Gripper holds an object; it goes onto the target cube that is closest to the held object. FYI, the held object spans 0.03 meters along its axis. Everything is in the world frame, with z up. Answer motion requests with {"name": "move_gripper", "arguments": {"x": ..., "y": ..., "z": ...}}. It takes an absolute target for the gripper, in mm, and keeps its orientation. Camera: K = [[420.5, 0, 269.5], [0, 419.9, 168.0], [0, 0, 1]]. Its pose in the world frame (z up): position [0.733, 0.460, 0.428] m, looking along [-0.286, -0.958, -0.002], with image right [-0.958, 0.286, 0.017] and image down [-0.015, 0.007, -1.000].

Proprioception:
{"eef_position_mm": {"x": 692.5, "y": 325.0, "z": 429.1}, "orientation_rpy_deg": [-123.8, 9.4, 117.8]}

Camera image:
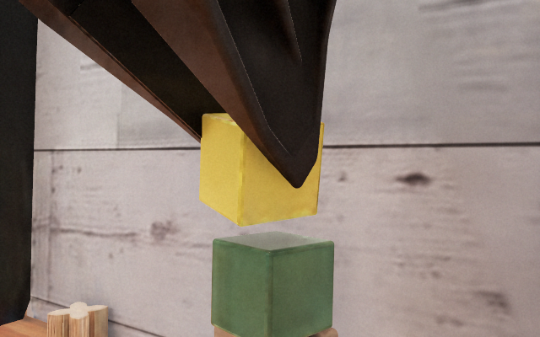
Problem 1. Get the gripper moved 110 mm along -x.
{"name": "move_gripper", "arguments": {"x": 582.5, "y": 325.0, "z": 429.1}}
